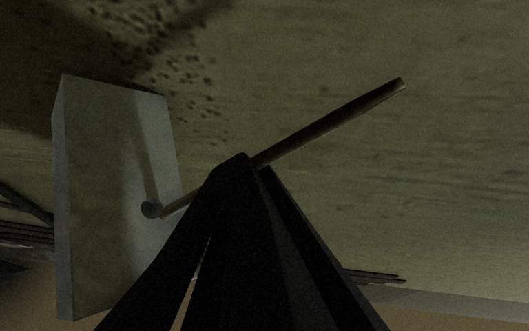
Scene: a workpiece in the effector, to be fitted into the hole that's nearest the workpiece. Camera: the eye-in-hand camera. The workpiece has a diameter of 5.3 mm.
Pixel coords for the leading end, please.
[162, 214]
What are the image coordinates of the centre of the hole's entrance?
[152, 208]
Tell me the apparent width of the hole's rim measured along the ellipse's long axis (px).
23 px
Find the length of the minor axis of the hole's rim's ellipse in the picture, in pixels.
21 px
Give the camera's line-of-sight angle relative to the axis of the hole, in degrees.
25°
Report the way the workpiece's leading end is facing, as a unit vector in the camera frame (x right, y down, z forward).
[-0.80, 0.43, 0.43]
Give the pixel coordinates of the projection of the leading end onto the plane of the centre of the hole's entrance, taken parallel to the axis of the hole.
[159, 216]
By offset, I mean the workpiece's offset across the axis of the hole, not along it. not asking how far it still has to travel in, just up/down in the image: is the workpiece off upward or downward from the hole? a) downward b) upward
a
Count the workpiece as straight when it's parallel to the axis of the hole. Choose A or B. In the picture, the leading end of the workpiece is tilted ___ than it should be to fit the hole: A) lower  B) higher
A
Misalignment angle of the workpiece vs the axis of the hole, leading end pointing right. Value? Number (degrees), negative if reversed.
-11
